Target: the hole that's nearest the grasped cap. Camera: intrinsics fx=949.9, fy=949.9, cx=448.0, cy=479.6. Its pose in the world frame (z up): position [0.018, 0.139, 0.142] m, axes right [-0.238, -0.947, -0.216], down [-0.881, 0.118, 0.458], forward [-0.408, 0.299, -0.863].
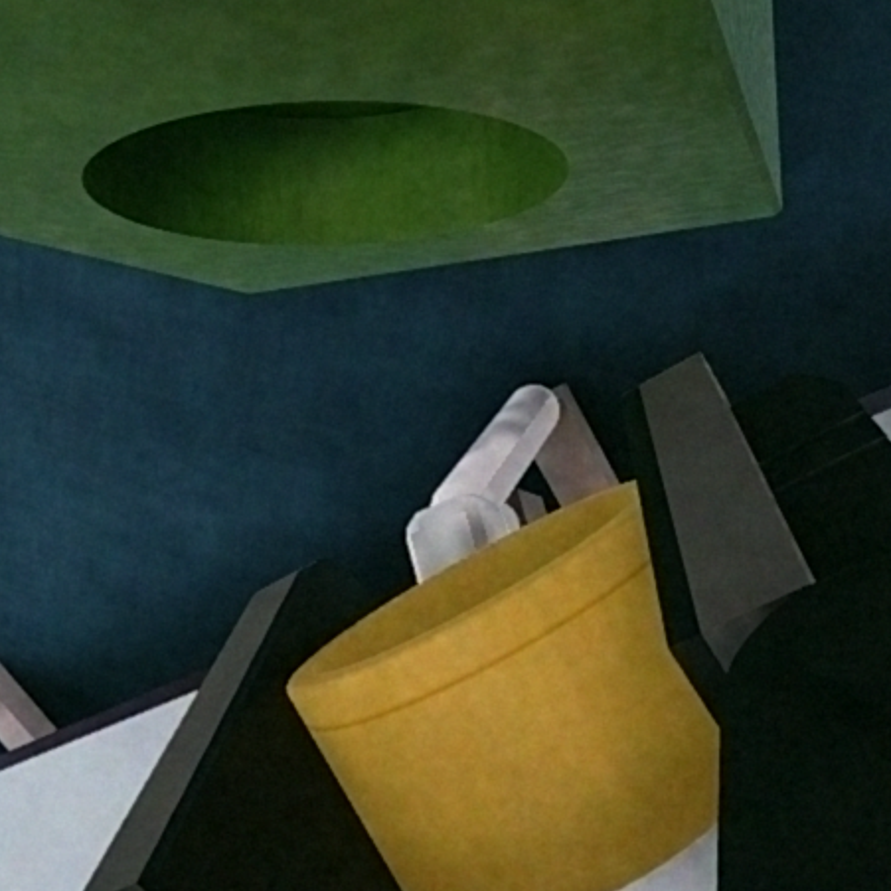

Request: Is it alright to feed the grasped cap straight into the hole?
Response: No. Tilt the grasped cap's tail end 26° to the left, pivoting on its leading end. Shift the grasped cap 8.4 mm to the left. Then guide it straight in.

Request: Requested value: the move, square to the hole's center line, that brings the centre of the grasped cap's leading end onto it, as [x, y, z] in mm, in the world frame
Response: [1.8, 7.8, 2.6]
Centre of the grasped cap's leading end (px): (472, 576)
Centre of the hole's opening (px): (332, 190)
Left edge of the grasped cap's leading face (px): (286, 680)
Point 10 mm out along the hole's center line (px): (341, 330)
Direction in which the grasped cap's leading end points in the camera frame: [-0.48, -0.88, -0.02]
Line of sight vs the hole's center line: 74°
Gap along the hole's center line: 28.3 mm
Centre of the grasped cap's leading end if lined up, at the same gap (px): (356, 584)
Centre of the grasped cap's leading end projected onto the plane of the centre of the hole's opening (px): (450, 186)
